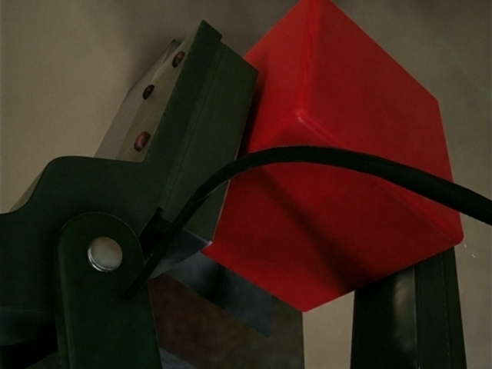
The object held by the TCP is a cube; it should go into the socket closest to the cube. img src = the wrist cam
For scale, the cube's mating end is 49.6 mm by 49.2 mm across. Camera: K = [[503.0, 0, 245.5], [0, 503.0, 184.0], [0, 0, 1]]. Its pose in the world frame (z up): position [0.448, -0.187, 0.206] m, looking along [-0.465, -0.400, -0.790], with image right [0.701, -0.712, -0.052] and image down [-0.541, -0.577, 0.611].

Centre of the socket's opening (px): (213, 231)
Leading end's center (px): (247, 203)
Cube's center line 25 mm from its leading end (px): (308, 159)
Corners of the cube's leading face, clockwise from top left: (196, 102), (313, 186), (303, 316), (151, 228)
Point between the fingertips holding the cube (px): (317, 142)
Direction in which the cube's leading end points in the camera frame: [-0.62, 0.47, 0.62]
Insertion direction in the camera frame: [-0.68, 0.56, 0.48]
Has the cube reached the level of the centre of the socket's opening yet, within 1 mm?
No
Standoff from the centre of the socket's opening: 17.5 mm
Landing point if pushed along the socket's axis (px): (207, 234)
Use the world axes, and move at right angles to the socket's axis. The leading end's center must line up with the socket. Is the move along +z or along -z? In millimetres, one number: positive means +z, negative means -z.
-2.9
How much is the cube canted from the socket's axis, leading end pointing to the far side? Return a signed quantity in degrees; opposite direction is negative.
+10.2
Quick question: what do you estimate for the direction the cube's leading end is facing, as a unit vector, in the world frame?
[-0.98, -0.08, -0.17]
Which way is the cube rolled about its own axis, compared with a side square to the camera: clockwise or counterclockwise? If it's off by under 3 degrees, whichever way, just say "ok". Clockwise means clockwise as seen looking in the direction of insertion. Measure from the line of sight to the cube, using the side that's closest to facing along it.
Counterclockwise
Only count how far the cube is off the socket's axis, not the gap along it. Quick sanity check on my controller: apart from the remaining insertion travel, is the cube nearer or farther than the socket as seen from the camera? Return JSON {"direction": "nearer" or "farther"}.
{"direction": "nearer"}
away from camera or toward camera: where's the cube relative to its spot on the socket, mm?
toward camera, 3.5 mm
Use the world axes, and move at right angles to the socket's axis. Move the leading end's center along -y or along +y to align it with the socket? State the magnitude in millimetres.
2.0 mm -y
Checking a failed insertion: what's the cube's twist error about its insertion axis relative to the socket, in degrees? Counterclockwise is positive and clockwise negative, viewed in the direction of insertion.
1.8°
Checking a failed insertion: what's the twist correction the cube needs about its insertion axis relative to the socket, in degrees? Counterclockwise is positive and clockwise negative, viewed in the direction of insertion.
-1.8°
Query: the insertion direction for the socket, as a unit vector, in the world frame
[-1.00, -0.03, 0.00]
